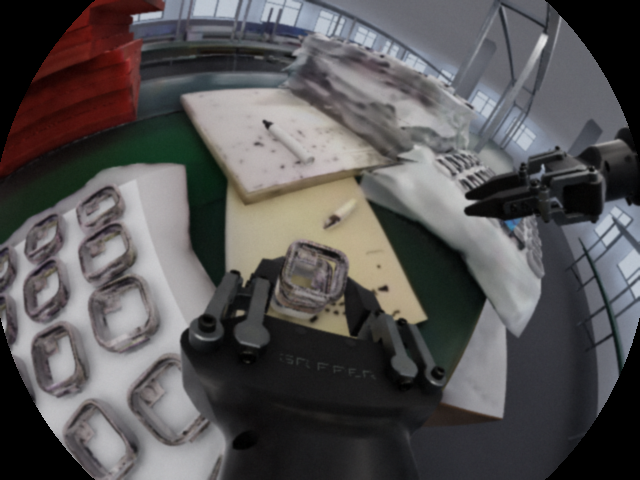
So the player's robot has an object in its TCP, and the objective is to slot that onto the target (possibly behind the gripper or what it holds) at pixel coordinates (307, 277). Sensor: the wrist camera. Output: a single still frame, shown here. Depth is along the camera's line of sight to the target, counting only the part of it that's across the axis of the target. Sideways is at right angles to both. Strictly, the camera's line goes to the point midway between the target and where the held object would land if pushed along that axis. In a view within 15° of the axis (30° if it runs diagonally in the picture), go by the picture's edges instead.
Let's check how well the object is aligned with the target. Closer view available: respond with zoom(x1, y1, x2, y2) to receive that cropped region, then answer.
zoom(250, 240, 350, 340)
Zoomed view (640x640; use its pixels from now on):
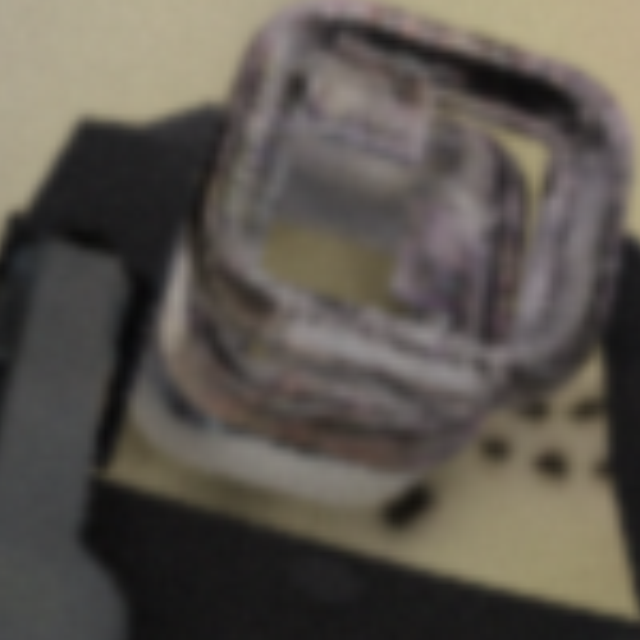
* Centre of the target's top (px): (366, 242)
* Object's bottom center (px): (407, 214)
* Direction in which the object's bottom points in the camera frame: [-0.25, 0.47, 0.85]
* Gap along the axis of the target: 9.4 mm
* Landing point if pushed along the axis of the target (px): (387, 251)
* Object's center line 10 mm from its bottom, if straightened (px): (431, 171)
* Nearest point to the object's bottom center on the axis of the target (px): (386, 205)
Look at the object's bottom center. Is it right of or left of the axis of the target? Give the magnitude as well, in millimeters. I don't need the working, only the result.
Right, 2.8 mm
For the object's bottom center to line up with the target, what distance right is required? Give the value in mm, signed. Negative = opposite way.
-2.8
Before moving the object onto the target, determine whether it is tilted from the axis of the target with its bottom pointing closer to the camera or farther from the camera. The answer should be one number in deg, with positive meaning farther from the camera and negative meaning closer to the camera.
11
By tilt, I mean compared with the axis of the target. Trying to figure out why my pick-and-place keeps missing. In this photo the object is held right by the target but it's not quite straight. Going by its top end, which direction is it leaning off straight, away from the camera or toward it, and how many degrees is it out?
Toward the camera, 11°
